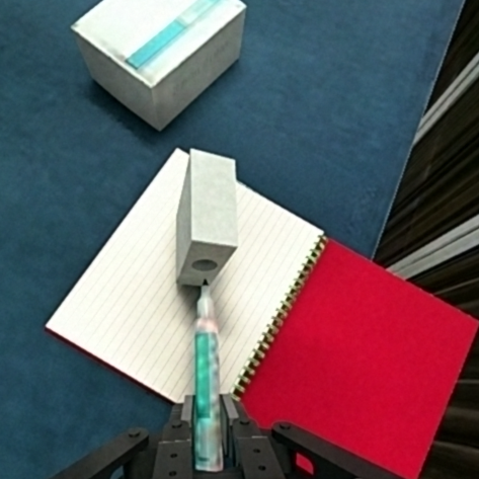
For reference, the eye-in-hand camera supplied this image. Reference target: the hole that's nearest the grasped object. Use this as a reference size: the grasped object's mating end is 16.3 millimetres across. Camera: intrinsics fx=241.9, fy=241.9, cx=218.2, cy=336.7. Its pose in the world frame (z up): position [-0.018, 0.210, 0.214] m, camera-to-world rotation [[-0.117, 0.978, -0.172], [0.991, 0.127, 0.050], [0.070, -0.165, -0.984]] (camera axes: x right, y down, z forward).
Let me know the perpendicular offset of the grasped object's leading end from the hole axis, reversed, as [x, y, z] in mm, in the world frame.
[0.1, -0.5, 8.1]

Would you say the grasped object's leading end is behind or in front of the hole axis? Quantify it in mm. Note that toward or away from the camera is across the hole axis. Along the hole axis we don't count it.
Behind, 8 mm

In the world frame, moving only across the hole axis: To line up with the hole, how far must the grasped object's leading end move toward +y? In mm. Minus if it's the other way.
-1

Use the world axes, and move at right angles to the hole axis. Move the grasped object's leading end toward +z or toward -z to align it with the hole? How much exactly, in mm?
+z, 8 mm

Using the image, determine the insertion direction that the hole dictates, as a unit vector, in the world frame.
[-0.99, -0.14, 0.00]

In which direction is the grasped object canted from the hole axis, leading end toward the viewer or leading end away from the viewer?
Away

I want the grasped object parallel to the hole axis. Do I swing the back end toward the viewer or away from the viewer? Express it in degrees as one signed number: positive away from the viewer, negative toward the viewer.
3

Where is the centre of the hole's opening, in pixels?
(204, 265)

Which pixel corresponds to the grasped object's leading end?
(205, 279)

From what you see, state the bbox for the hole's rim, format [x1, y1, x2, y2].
[191, 259, 217, 271]

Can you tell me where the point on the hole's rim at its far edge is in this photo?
(204, 271)

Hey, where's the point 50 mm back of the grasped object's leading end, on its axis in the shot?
(206, 345)

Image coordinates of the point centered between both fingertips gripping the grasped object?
(207, 412)

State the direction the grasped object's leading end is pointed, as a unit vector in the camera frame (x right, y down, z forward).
[-0.03, -0.98, 0.21]

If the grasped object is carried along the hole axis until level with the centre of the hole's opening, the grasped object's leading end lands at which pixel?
(205, 270)

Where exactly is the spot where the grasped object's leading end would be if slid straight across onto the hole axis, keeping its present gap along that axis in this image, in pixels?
(204, 274)

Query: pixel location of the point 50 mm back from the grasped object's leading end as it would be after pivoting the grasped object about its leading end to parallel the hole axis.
(206, 346)
